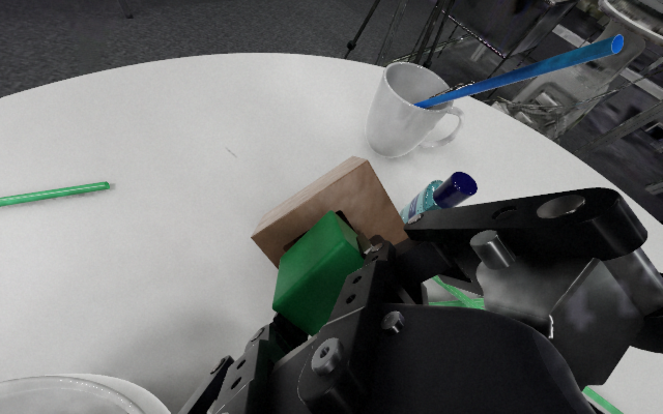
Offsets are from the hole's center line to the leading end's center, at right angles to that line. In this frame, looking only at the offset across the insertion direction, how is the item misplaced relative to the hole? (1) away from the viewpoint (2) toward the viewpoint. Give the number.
2

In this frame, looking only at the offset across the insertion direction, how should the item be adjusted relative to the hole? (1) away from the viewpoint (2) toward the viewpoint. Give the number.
1

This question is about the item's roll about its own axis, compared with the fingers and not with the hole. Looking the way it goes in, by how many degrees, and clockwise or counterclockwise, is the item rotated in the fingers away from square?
It's rotated 7.1° counterclockwise away from square.

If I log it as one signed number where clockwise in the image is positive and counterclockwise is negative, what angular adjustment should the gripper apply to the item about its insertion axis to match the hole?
11.0°

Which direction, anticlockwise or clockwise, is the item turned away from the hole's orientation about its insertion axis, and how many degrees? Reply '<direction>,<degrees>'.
anticlockwise,11.0

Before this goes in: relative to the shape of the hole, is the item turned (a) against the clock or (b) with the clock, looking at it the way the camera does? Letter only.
a
